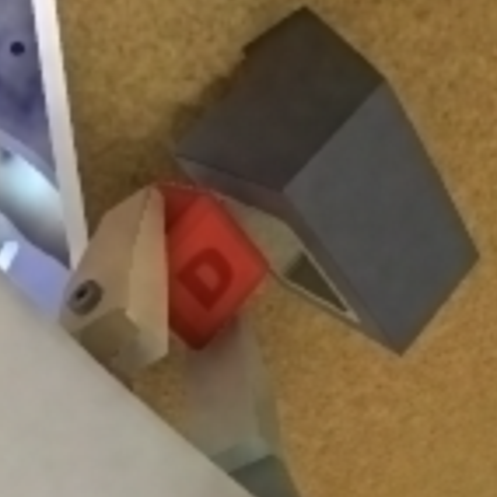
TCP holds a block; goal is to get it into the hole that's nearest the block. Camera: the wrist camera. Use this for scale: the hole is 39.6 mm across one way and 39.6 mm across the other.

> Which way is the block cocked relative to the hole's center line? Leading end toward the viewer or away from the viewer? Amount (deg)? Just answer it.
Away, 5 degrees
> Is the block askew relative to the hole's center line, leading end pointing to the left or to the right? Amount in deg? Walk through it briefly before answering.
Leading end at [215, 220]
20 mm back along its center line: [171, 269]
If it were straight, that would be at [169, 268]
The difference has a component of 3.0 px to the right
At about 3.38 px/mm, that's 3.0 / 3.38 = 0.9 mm
Its rear end leans asin(0.9 / 20) = 3° that way, so its leading end points to the left
Answer: Left, 3 degrees
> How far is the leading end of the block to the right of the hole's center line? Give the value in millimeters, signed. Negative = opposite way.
-21.7
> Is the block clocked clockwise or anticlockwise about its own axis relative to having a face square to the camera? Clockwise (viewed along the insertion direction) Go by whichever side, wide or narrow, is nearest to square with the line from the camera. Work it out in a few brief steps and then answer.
Across its leading end, its midline runs from [183, 182] to [245, 256]
Square to the camera, that would run from [175, 184] to [256, 257]
So it's rolled about 29° clockwise
Answer: Clockwise
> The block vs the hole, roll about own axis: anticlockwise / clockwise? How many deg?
Anticlockwise, 1 degree
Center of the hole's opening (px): [282, 255]
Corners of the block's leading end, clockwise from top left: [158, 176], [212, 188], [276, 267], [217, 246]
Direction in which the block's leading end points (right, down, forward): [0.66, -0.71, 0.25]
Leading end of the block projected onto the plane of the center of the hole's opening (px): [230, 205]
